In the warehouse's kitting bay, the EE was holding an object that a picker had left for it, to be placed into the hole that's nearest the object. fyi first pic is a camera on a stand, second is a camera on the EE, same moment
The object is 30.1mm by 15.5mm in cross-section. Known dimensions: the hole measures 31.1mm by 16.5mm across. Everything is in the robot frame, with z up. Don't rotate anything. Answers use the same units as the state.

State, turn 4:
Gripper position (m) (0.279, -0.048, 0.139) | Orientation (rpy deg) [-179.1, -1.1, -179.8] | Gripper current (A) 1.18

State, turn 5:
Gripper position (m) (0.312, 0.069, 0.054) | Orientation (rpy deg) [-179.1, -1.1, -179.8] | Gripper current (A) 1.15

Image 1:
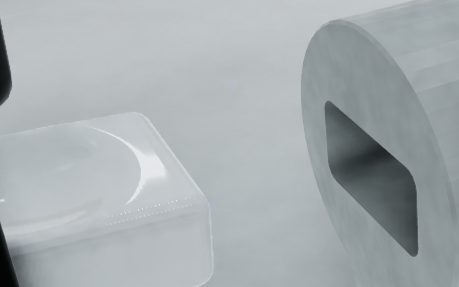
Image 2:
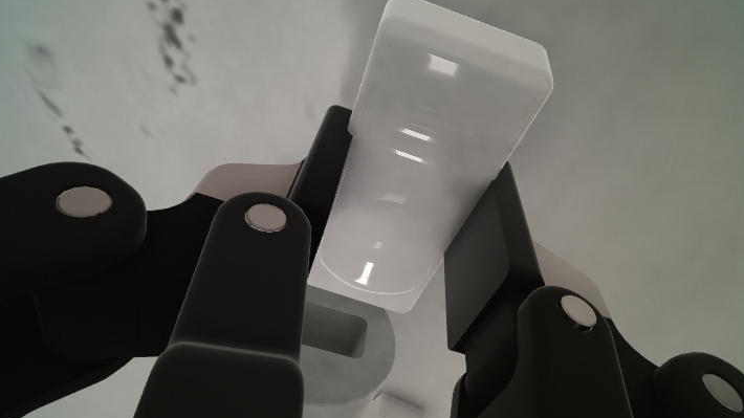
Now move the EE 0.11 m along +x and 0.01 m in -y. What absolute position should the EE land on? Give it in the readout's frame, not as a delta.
(0.422, 0.059, 0.054)
